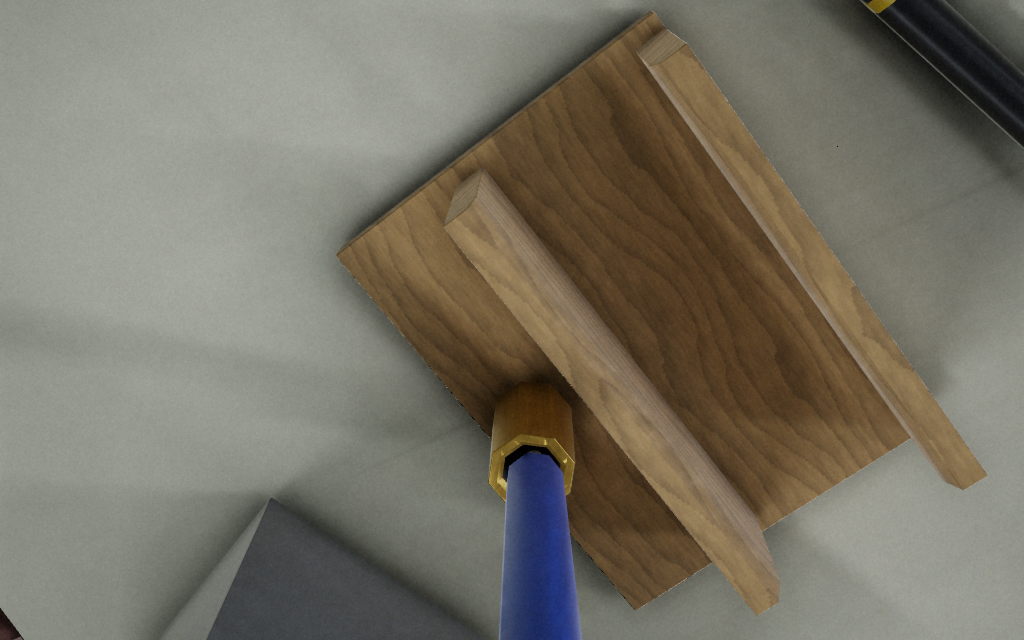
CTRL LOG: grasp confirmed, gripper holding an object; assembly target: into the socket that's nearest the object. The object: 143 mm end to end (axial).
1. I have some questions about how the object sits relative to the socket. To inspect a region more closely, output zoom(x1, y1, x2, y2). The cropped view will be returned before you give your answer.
zoom(420, 330, 630, 540)
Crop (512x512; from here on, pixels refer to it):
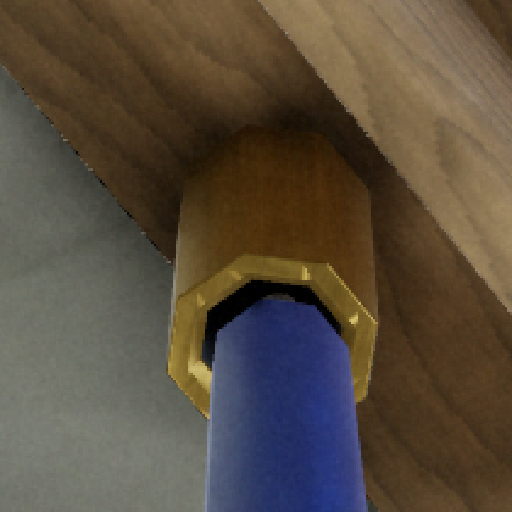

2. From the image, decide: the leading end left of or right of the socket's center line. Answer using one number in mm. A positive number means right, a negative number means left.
0.5

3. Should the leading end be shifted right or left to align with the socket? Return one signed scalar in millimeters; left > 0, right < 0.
0.5

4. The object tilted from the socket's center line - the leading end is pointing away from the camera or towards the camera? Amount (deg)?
away, 10 degrees

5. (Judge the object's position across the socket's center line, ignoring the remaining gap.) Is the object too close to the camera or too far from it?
Too close

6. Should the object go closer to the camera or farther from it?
Farther
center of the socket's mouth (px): (271,349)
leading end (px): (277,309)
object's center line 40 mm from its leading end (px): (282,481)
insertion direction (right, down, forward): [0.02, -0.33, 0.94]
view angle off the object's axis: 17 degrees
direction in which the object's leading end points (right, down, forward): [0.01, -0.16, 0.99]
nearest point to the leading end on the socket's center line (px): (271,372)
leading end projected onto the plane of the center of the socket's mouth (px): (277,286)
